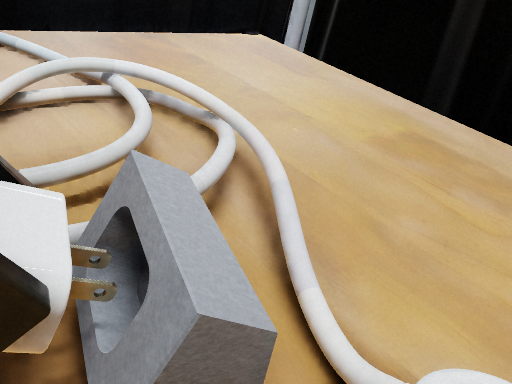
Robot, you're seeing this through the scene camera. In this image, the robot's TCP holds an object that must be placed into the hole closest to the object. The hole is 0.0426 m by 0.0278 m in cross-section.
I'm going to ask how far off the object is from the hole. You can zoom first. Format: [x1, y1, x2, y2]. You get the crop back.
[0, 94, 290, 384]
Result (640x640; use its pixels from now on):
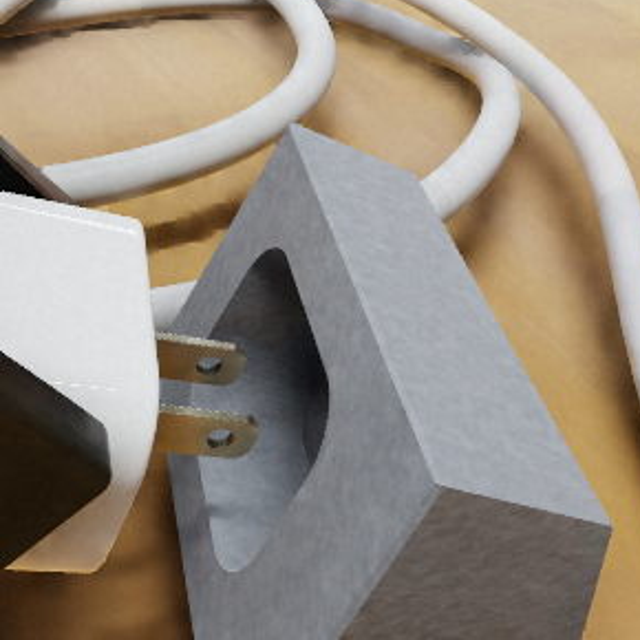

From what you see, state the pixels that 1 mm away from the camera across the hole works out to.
3.2

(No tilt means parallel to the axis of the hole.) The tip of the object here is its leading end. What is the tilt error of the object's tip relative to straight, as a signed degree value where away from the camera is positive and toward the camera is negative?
-4°

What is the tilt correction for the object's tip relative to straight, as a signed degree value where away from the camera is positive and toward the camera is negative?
+4°

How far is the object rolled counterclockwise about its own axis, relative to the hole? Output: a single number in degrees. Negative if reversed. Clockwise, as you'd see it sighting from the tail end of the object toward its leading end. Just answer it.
-6

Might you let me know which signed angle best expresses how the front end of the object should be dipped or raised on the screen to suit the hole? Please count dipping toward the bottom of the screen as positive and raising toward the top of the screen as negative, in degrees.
+7°

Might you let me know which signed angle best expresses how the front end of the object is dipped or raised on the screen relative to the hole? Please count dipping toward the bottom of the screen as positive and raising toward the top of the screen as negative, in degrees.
-7°

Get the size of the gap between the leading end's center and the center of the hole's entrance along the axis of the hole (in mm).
0.4

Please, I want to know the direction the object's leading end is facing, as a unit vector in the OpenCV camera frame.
[0.82, 0.21, 0.53]

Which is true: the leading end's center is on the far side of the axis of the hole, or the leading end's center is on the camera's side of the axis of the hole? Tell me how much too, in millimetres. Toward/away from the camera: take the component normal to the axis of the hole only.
0.1 mm to the camera's side

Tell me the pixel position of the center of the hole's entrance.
(252, 397)

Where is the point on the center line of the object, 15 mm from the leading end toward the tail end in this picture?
(126, 386)

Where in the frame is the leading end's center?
(247, 401)

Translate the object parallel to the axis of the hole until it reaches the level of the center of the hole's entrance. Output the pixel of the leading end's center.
(251, 402)
